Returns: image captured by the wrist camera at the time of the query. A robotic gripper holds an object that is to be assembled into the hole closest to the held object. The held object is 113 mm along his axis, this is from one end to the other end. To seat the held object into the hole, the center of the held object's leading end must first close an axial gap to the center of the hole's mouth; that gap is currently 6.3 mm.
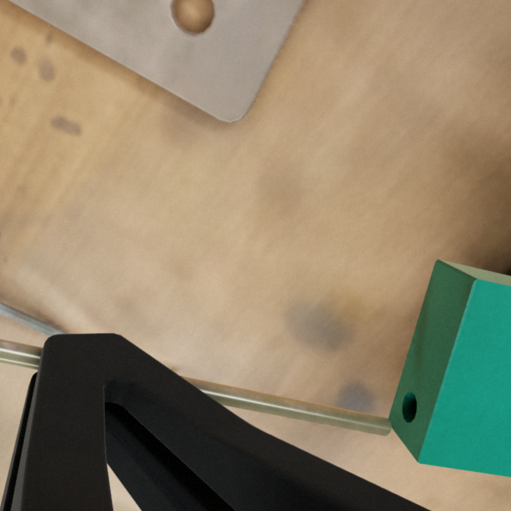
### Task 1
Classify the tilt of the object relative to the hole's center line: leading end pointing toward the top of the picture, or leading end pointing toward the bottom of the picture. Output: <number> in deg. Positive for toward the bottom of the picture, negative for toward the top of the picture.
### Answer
2

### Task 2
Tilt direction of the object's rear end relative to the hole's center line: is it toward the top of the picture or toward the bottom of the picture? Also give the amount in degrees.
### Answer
Up, 2°

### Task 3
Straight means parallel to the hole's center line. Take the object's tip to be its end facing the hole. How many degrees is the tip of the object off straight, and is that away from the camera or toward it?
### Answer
10°, away from the camera

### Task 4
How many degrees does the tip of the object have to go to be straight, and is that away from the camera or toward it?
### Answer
10°, toward the camera

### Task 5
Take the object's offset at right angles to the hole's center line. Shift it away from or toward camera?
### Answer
Away

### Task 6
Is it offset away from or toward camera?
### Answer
Toward
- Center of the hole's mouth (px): (409, 407)
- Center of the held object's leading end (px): (387, 427)
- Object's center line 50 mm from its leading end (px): (180, 386)
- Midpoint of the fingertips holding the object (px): (74, 356)
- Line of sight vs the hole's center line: 62°
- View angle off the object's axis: 54°
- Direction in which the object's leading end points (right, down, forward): [0.89, 0.28, 0.35]
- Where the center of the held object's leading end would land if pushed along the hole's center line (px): (411, 431)
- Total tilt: 10°
